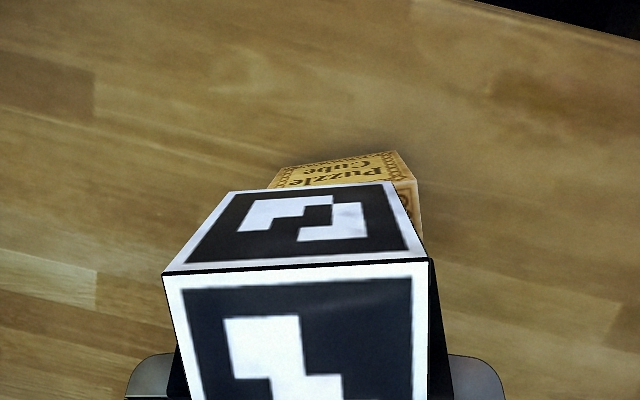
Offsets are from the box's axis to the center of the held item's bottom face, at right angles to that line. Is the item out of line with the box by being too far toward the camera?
Yes
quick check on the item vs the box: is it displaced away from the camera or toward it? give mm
toward the camera, 3.8 mm
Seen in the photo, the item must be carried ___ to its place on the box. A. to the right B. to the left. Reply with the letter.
A
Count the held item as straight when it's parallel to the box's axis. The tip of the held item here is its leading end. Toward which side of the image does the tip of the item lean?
Left
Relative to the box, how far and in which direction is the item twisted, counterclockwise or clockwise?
It's twisted 5° clockwise.
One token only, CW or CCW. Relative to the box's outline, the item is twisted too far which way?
CW
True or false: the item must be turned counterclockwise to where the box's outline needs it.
True
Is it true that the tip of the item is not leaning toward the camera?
No
